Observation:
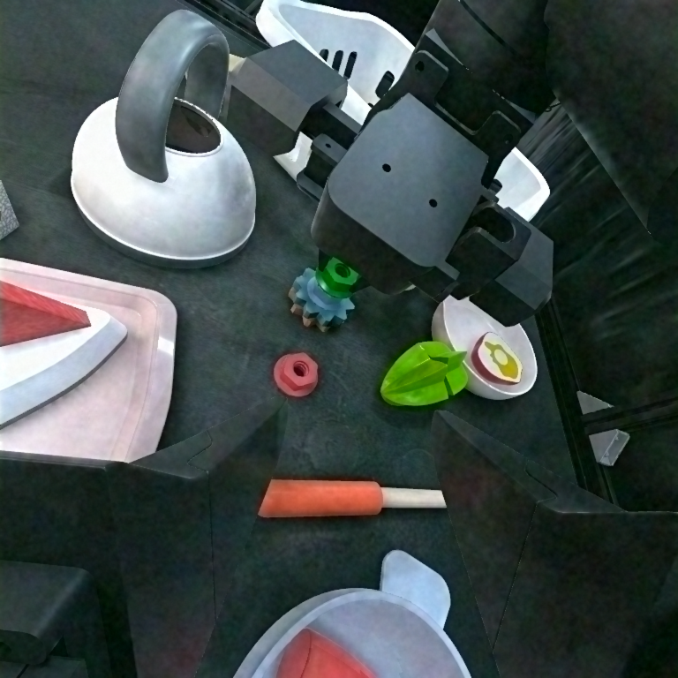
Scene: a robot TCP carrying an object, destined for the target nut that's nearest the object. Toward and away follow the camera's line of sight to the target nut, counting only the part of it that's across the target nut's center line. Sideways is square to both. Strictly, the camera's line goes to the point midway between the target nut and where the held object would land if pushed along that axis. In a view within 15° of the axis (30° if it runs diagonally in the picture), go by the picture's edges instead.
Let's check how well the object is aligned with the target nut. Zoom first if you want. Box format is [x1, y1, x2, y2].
[290, 220, 390, 320]
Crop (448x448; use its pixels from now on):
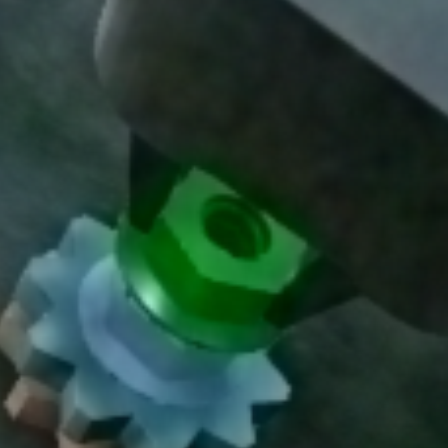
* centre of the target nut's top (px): [190, 290]
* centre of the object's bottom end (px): [206, 271]
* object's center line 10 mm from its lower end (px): [230, 235]
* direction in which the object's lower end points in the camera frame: [-0.41, 0.45, 0.79]
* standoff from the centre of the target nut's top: 9 mm
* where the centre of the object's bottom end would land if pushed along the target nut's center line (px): [185, 301]
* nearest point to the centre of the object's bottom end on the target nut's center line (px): [211, 260]
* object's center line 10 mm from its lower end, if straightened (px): [231, 235]
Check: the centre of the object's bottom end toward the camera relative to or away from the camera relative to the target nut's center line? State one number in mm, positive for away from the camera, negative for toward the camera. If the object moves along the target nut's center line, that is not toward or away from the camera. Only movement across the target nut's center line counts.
-3
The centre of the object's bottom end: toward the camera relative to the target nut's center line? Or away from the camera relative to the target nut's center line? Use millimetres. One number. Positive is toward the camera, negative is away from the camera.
3
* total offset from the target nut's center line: 3 mm
